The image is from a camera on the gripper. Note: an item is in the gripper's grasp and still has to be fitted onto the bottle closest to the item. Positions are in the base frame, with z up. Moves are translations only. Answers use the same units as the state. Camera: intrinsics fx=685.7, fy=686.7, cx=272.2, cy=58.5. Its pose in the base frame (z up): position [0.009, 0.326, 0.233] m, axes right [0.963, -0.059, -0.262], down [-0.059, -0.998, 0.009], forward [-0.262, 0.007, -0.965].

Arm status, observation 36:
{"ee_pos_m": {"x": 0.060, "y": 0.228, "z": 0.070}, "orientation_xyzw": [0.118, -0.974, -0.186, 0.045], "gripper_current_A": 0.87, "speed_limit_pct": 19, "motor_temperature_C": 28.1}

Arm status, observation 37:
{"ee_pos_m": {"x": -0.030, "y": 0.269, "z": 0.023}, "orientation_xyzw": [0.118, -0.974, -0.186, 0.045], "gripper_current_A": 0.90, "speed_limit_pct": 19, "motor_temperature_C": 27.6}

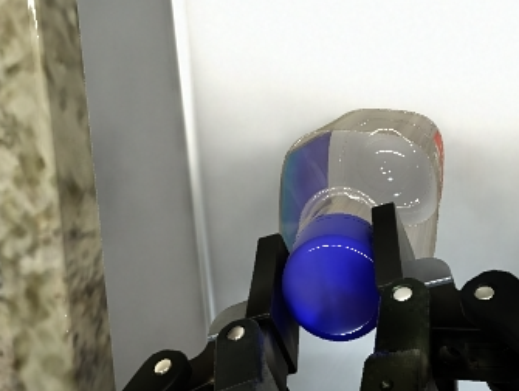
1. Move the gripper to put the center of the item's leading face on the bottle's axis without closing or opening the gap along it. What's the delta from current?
{"x": -0.006, "y": 0.000, "z": 0.000}
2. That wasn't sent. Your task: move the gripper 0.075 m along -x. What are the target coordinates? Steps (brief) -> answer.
Now at {"x": -0.030, "y": 0.269, "z": 0.023}
Move by {"x": -0.075, "y": 0.000, "z": 0.000}
x: -0.030 - 0.075 = -0.105
y: 0.269 + 0.000 = 0.269
z: 0.023 + 0.000 = 0.023
Answer: {"x": -0.105, "y": 0.269, "z": 0.023}
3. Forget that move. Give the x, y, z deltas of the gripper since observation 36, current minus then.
{"x": -0.090, "y": 0.041, "z": -0.047}
